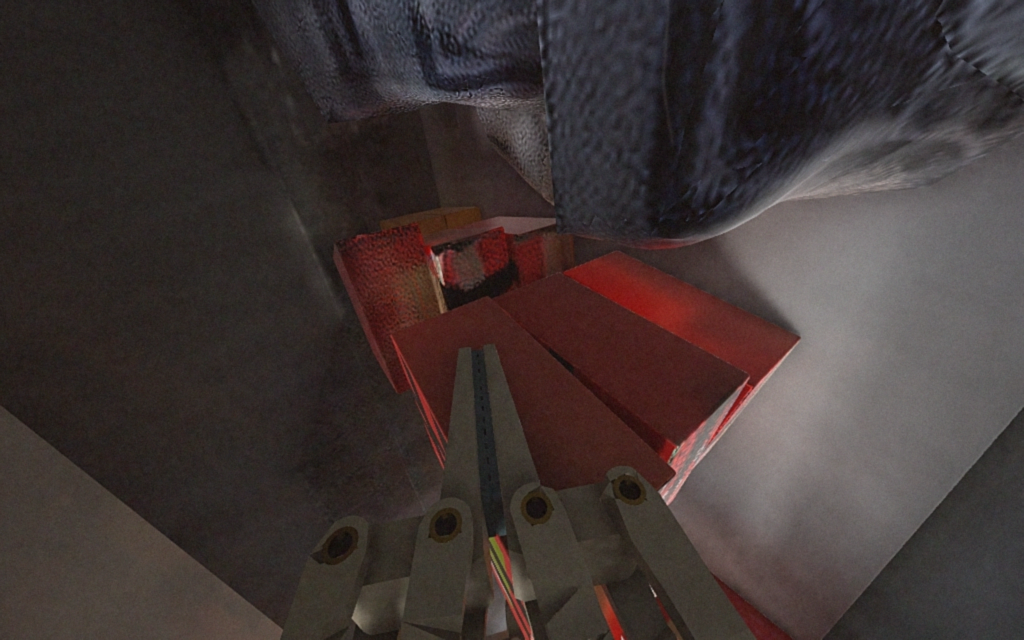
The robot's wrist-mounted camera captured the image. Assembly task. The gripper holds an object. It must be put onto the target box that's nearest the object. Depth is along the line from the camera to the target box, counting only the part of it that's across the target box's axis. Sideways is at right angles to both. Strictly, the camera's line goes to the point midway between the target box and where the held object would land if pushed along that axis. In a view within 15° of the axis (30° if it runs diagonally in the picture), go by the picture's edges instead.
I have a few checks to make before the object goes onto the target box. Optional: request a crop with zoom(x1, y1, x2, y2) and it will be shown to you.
zoom(350, 110, 880, 640)
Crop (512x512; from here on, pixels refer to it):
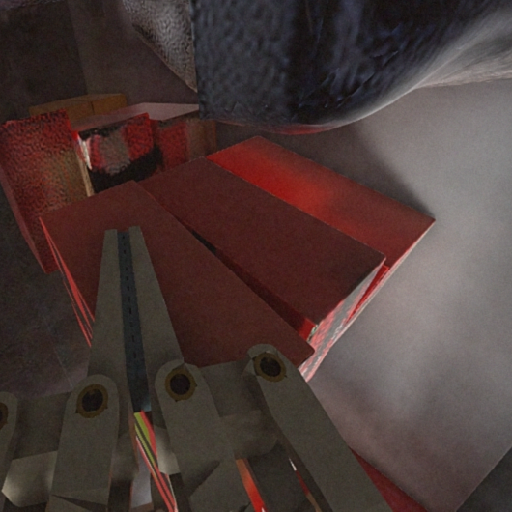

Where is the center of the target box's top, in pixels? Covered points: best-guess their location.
(195,306)

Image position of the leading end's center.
(193,309)

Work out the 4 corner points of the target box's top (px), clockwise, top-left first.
(134,181), (318,326), (258,437), (144,298)

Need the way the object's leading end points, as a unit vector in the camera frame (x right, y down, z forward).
[0.84, -0.37, 0.41]

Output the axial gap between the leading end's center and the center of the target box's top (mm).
5 mm

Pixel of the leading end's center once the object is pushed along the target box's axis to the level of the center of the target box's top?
(199,305)

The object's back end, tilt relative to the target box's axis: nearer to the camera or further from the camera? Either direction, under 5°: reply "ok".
ok

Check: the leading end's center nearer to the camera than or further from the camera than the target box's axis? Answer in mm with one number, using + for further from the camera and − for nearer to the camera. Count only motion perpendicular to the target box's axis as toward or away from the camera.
-6

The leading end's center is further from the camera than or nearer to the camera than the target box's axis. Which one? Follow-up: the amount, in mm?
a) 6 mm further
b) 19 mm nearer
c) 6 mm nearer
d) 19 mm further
c

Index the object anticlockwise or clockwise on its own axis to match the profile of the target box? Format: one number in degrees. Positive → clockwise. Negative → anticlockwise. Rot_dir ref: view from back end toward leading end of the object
-2

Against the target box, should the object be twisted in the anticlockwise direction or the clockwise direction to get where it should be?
anticlockwise

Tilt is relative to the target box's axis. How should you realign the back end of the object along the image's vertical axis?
Tilt it down

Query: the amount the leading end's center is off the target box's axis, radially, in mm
6 mm
